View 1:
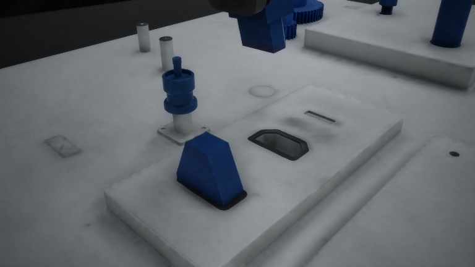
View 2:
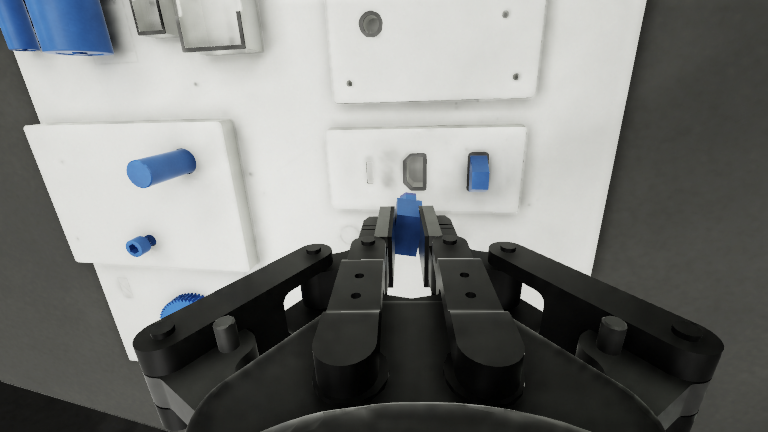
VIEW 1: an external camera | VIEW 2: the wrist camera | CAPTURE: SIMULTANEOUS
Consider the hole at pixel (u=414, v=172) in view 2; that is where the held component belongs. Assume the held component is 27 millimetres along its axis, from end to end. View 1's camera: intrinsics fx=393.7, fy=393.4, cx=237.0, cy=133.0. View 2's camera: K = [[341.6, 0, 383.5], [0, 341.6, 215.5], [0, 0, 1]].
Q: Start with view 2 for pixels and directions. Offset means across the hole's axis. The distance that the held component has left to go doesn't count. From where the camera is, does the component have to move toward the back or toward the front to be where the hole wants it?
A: front
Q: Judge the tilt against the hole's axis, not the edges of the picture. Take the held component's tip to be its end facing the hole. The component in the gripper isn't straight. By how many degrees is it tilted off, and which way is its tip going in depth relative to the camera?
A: 6.0°, tip toward the camera
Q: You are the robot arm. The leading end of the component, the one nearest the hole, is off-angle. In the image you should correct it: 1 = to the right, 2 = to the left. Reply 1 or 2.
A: 1
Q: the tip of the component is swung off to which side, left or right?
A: left
